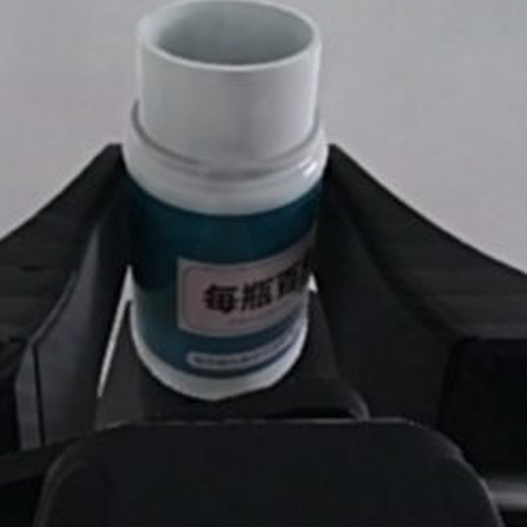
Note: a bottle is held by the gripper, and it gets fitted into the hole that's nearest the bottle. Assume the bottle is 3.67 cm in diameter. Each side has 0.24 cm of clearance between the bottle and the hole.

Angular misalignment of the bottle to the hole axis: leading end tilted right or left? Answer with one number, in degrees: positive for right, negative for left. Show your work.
Leading end at [218, 321]
50 mm back along its center line: [226, 122]
If it were straight, that would be at [190, 144]
The difference has a component of 38.9 px right
At about 5.72 px/mm, that's 38.9 / 5.72 = 6.8 mm
Its rear end leans asin(6.8 / 50) = 8° that way, so its leading end points left
Answer: -8
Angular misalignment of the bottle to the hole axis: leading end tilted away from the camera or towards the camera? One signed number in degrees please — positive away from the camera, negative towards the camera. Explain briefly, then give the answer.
Leading end at [218, 321]
50 mm back along its center line: [226, 122]
If it were straight, that would be at [190, 144]
The difference has a component of 18.7 px away from the camera
At about 3.7 px/mm, that's 18.7 / 3.7 = 5.1 mm
Its rear end leans asin(5.1 / 50) = 6° that way, so its leading end points towards the camera
Answer: -6
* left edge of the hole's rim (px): [138, 388]
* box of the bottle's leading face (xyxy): [133, 257, 303, 404]
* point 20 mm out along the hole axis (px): [220, 316]
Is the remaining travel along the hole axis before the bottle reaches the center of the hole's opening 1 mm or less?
no
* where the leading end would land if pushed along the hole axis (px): [226, 370]
